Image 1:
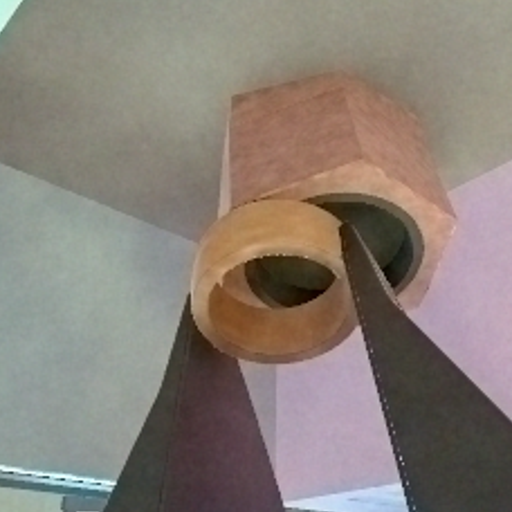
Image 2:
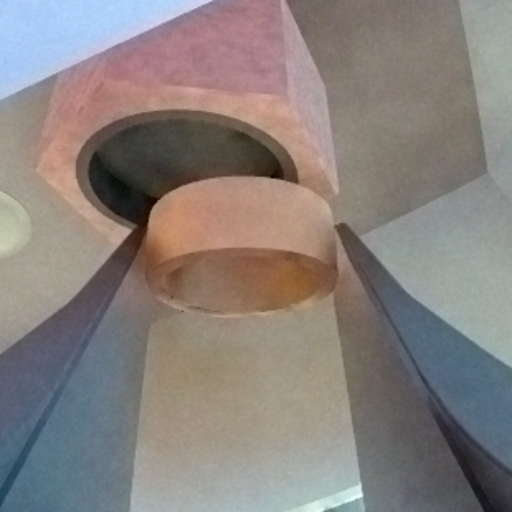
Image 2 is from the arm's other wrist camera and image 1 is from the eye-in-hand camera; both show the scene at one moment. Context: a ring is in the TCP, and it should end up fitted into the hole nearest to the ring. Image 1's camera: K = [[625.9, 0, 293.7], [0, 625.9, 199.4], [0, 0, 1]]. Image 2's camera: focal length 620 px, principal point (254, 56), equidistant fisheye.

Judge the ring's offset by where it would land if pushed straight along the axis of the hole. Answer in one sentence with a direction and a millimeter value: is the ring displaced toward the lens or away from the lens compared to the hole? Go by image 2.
It is displaced 10.1 mm away from the lens.
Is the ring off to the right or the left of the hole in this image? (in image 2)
The right
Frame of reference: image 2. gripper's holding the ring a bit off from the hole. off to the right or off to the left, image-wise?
to the right
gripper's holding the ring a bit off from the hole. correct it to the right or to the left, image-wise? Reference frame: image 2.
to the left
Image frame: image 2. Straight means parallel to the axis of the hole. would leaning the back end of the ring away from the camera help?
no
